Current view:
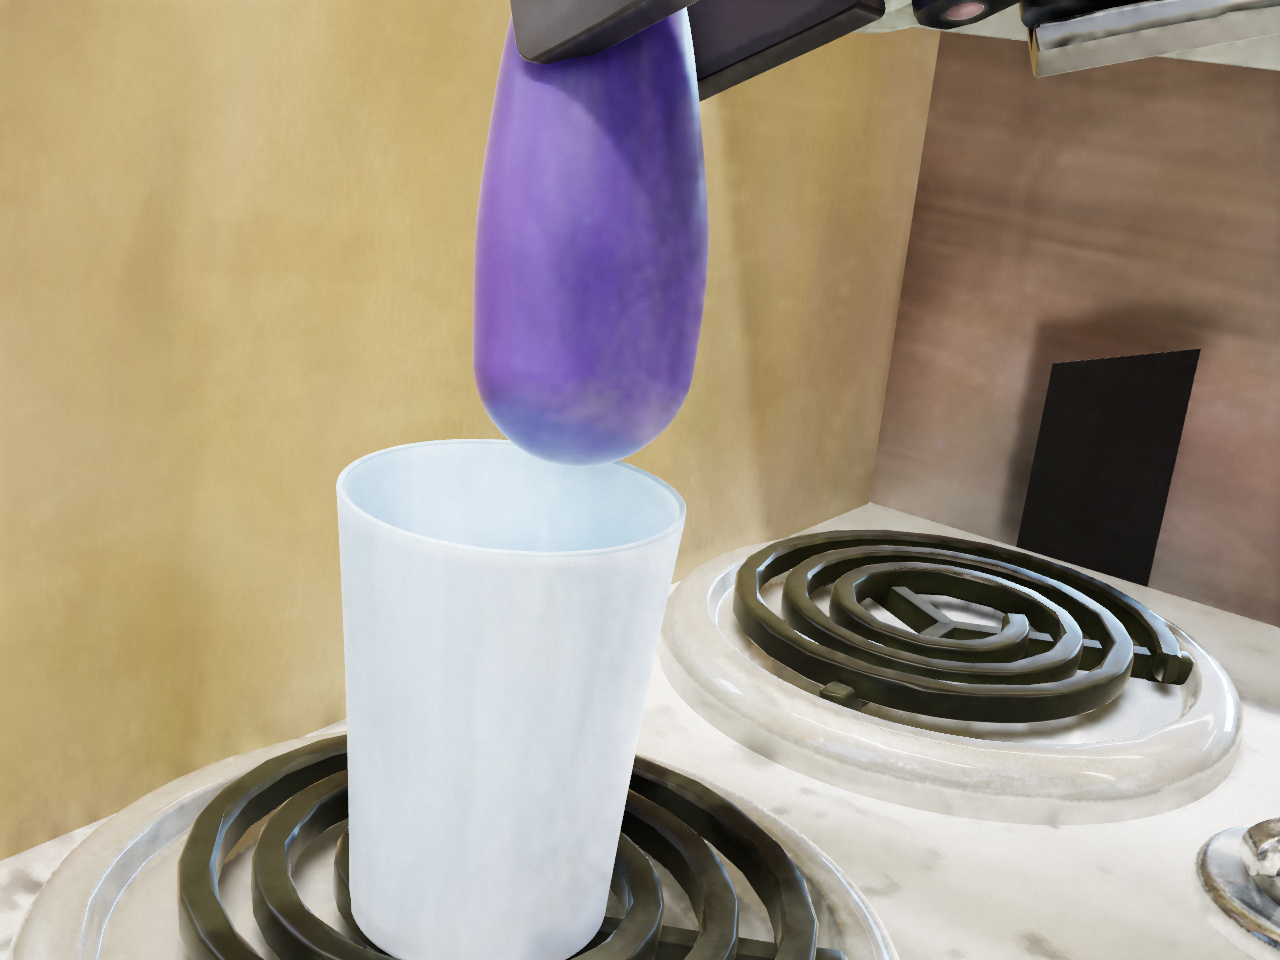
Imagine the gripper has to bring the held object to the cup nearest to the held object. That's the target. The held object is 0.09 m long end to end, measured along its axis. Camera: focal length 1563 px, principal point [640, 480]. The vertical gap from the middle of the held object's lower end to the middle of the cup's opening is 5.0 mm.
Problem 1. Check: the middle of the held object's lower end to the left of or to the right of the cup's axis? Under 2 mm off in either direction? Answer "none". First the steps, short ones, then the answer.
Leading end at [577, 466], cup at [514, 491]
Gap along the axis ≈ 5.0 mm
Pushed straight in, it lands at [574, 501]
Its miss has a component of 60.9 px to the right
Scale that way ≈ 7.23 px/mm
Offset = 60.9 / 7.23 = 8.4 mm
Answer: right
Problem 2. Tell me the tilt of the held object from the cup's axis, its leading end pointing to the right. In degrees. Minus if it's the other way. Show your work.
Leading end at [577, 466]
50 mm back along its center line: [591, 94]
If it were straight, that would be at [614, 94]
The difference has a component of 21.4 px to the left
At about 7.67 px/mm, that's 21.4 / 7.67 = 2.8 mm
Its back end leans asin(2.8 / 50) = 3° that way, so its leading end points to the right
Answer: +3
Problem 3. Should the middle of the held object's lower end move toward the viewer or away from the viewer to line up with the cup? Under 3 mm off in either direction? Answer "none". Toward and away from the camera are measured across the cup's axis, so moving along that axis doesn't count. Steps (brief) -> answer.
Leading end at [577, 466], cup at [514, 491]
Gap along the axis ≈ 5.0 mm
Pushed straight in, it lands at [574, 501]
Its miss has a component of 4.6 px toward the viewer
Scale that way ≈ 2.31 px/mm
Offset = 4.6 / 2.31 = 2.0 mm
Answer: none
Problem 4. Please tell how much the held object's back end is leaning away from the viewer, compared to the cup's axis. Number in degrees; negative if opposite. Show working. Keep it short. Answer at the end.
If it were straight, the held object would be seen about 73° from end-on
It's seen about 84° from end-on
Its back end leans 84 - 73 = 11° away from the viewer, so its leading end points toward the viewer
Answer: +11
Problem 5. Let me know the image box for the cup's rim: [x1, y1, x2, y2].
[344, 441, 678, 550]
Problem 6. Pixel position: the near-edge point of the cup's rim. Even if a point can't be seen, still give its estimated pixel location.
[505, 549]
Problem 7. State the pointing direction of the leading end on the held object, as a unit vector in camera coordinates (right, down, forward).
[-0.04, 0.99, 0.11]
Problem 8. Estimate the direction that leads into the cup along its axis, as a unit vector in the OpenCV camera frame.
[-0.11, 0.95, 0.30]
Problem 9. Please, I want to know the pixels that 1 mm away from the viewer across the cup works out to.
2.3
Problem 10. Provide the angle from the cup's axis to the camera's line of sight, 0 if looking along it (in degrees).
71°
